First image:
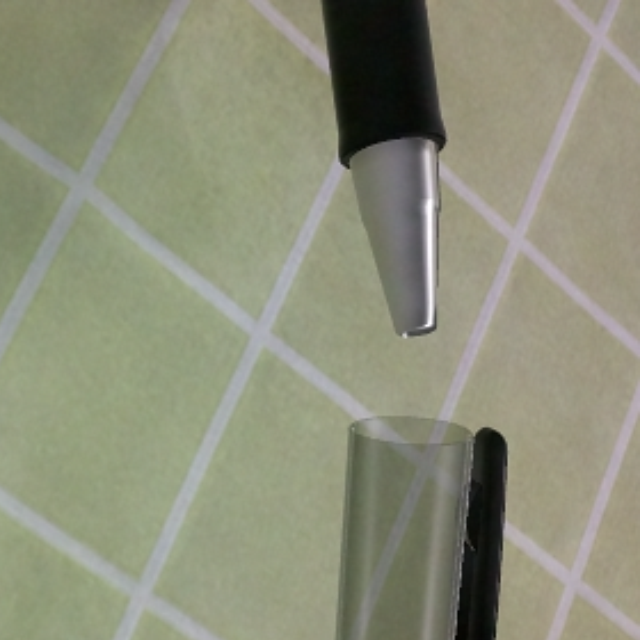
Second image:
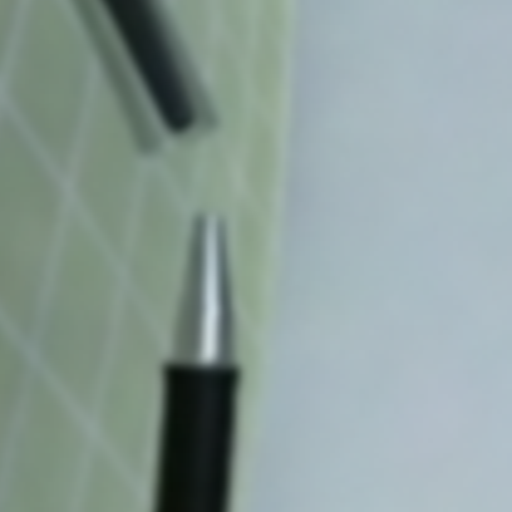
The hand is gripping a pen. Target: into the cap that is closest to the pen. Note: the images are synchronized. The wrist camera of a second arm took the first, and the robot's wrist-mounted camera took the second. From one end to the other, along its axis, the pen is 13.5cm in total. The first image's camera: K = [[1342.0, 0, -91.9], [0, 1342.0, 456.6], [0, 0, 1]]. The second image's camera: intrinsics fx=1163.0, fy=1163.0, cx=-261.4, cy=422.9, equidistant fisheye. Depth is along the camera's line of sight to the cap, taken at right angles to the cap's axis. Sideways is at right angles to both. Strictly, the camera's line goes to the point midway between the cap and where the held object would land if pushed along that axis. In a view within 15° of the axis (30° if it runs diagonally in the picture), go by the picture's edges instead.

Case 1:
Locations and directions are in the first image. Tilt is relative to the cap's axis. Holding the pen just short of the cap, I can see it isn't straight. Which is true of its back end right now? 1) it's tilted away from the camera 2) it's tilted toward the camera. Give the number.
1

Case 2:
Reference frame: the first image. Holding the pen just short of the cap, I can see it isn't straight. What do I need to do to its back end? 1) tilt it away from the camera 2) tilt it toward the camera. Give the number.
2

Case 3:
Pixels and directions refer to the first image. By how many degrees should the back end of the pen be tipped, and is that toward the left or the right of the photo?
11°, toward the right.
